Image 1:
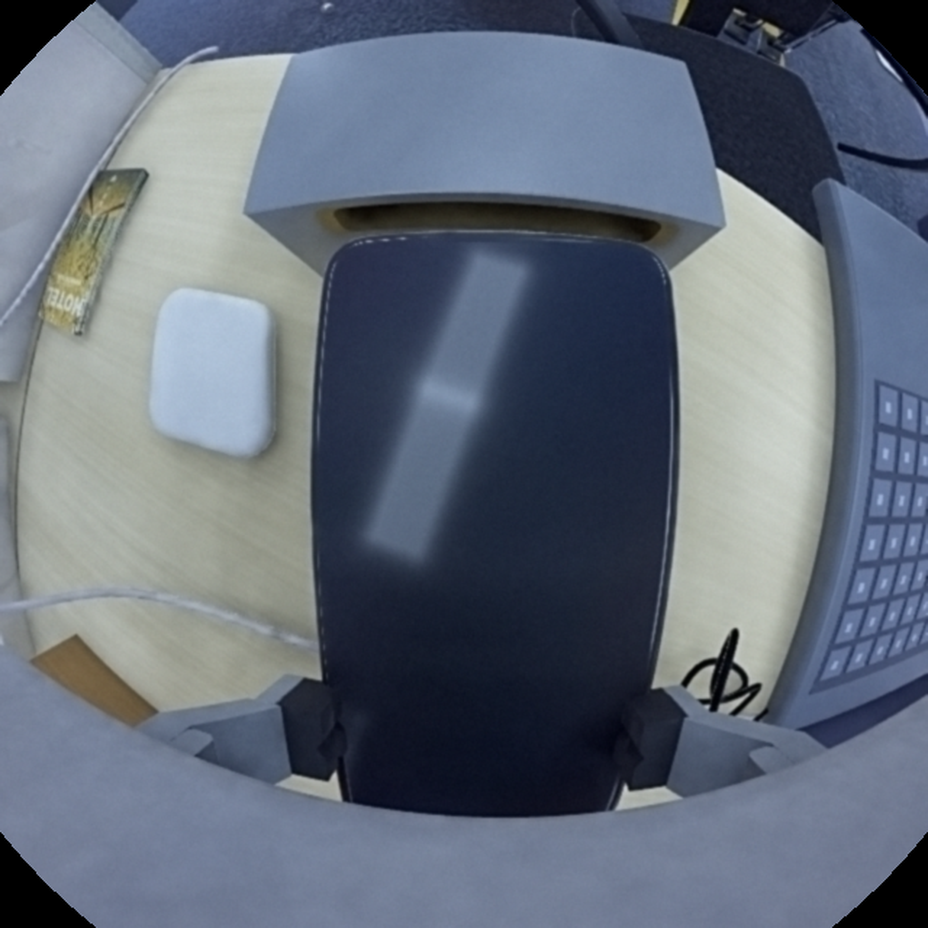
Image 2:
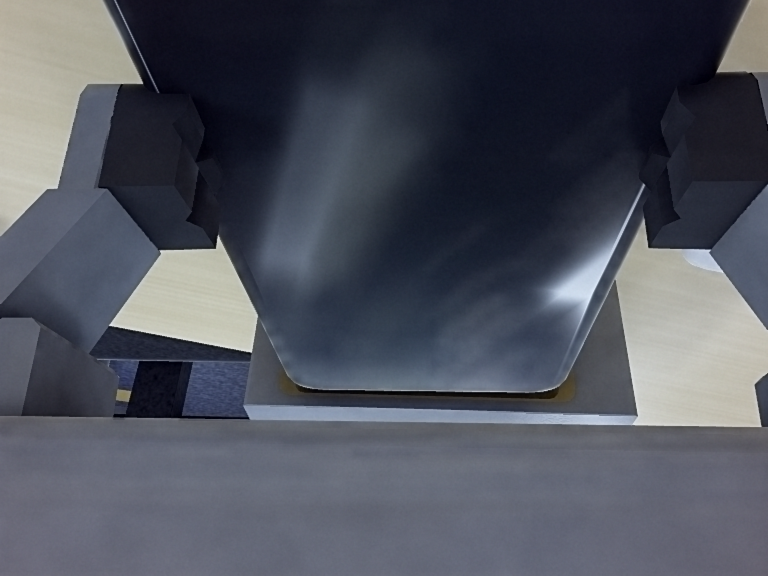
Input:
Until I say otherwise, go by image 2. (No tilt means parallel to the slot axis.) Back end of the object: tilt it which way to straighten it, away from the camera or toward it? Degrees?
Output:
Away from the camera, 4.6°
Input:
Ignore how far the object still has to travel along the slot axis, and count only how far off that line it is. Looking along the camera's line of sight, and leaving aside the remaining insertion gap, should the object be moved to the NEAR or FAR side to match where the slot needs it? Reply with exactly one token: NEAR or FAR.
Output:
FAR
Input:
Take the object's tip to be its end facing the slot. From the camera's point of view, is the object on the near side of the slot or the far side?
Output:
The near side.
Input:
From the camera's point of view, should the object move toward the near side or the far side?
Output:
Toward the far side.
